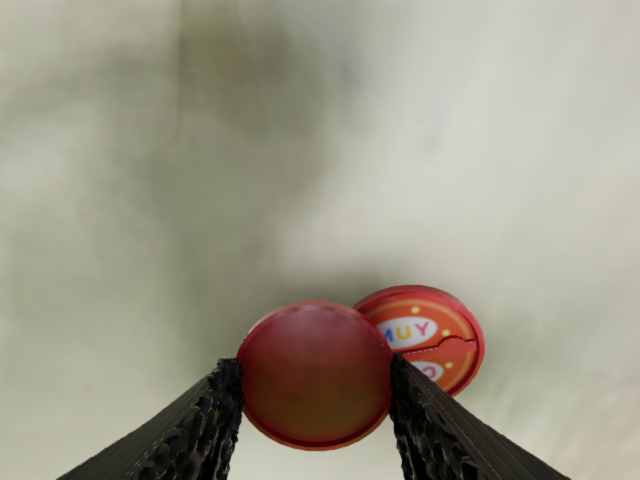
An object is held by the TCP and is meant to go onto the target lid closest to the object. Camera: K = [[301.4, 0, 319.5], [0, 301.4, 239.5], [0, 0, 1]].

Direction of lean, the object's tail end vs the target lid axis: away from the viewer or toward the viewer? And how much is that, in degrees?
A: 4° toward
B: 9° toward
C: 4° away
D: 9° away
B
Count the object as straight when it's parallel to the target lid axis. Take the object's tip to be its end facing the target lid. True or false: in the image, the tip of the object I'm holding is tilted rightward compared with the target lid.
False
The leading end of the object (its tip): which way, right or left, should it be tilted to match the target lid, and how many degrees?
Right, 2°
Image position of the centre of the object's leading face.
(315, 373)
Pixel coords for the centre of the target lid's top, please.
(408, 357)
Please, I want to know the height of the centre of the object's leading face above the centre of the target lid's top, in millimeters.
6 mm
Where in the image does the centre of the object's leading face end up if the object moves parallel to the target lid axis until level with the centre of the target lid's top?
(316, 358)
